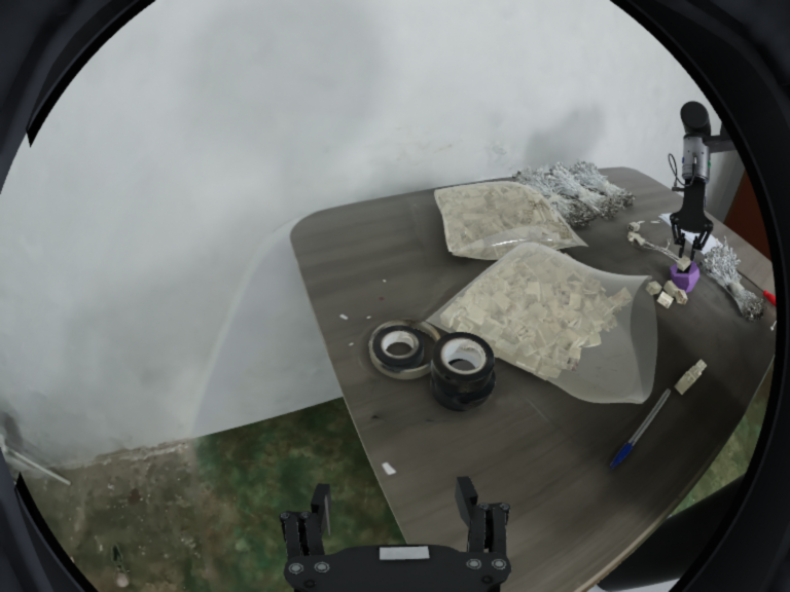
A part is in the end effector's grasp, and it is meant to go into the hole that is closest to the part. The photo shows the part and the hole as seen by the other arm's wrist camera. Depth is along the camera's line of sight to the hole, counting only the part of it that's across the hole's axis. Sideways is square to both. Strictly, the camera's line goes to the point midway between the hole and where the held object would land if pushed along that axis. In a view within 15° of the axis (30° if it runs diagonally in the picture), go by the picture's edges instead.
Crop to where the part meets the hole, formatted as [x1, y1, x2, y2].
[620, 230, 730, 340]
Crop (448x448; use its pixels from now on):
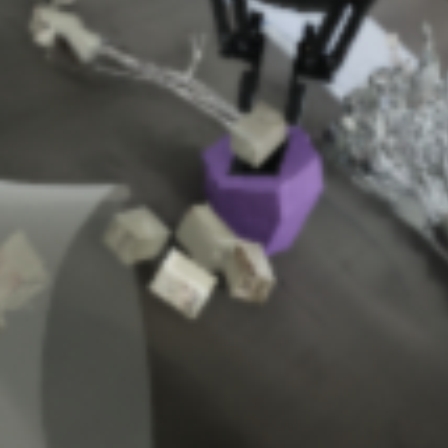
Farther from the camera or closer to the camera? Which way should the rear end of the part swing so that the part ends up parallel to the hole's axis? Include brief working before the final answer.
If it were straight, the part would be seen about 57° from end-on
It's seen about 44° from end-on
Its rear end leans 57 - 44 = 13° closer to the camera, so its leading end points farther from the camera
Answer: Farther
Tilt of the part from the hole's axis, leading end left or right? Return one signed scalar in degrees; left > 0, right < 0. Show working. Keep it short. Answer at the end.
Leading end at (258, 144)
10 mm back along its center line: (258, 128)
If it were straight, that would be at (255, 125)
The difference has a component of 2.4 px right
At about 1.98 px/mm, that's 2.4 / 1.98 = 1.2 mm
Its rear end leans asin(1.2 / 10) = 7° that way, so its leading end points left
Answer: 7
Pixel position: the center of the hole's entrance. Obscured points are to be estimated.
(259, 155)
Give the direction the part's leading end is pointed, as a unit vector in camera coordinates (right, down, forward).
[0.55, 0.63, 0.55]
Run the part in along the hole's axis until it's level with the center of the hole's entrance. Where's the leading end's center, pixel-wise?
(259, 154)
